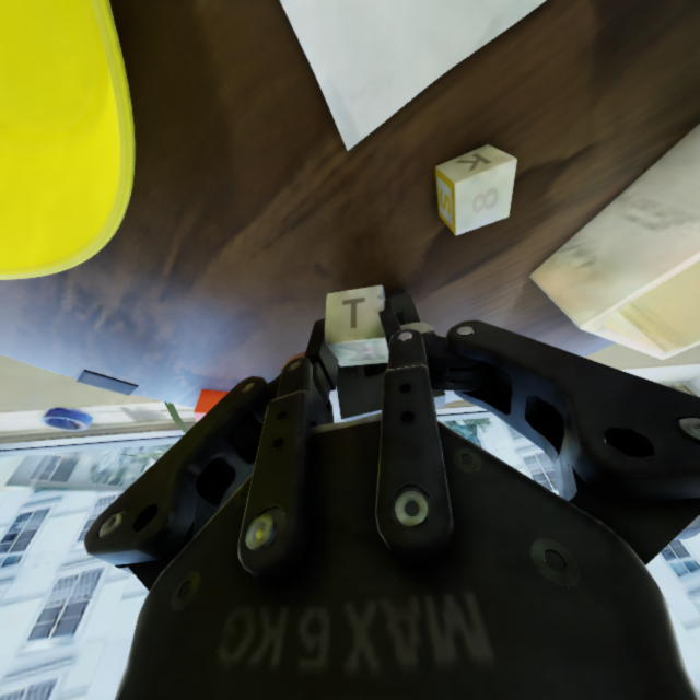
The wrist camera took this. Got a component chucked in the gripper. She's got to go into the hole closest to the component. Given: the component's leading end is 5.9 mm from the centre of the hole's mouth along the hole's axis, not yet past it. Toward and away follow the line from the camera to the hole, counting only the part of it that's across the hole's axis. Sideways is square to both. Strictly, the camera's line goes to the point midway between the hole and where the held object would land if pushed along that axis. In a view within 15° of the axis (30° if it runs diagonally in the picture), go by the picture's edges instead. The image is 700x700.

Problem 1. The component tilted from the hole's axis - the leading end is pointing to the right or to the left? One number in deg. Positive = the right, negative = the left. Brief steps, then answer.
Leading end at (364, 341)
20 mm back along its center line: (357, 324)
If it were straight, that would be at (354, 325)
The difference has a component of 3.4 px to the right
At about 1.92 px/mm, that's 3.4 / 1.92 = 1.8 mm
Its rear end leans asin(1.8 / 20) = 5° that way, so its leading end points to the left
Final answer: -5

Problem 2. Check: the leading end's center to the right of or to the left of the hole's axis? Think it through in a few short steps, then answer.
Leading end at (364, 341), hole at (381, 344)
Gap along the axis ≈ 5.9 mm
Pushed straight in, it lands at (367, 345)
Its miss has a component of 12.9 px to the left
Scale that way ≈ 1.65 px/mm
Offset = 12.9 / 1.65 = 7.8 mm
Final answer: Left

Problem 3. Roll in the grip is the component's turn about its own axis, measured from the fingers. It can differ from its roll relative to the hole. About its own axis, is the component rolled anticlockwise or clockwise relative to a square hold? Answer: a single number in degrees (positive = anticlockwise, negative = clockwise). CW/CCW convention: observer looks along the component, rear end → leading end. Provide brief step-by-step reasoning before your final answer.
Across its leading end, its midline runs from (340, 344) to (390, 338)
Square in the fingers, that would run from (340, 347) to (389, 335)
So it's rolled about 9° clockwise
Final answer: -9

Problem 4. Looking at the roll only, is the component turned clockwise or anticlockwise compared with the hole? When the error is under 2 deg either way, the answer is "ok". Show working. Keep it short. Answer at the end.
Across its leading end, its midline runs from (340, 344) to (390, 338)
Matched to the hole, that would run from (340, 347) to (389, 335)
So it's rolled about 10° clockwise
Final answer: Clockwise

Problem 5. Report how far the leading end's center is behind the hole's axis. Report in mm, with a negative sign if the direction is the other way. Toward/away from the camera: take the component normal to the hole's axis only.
4.2

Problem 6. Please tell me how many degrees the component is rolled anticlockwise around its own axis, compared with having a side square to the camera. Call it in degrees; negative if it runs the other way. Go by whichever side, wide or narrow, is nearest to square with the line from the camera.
-19

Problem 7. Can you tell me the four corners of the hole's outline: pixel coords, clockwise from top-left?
(350, 328), (402, 311), (419, 363), (359, 379)

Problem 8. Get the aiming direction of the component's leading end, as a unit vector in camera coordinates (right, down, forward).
[0.25, 0.43, 0.87]

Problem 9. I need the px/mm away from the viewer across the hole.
1.5

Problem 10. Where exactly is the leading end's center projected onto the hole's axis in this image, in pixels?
(379, 340)
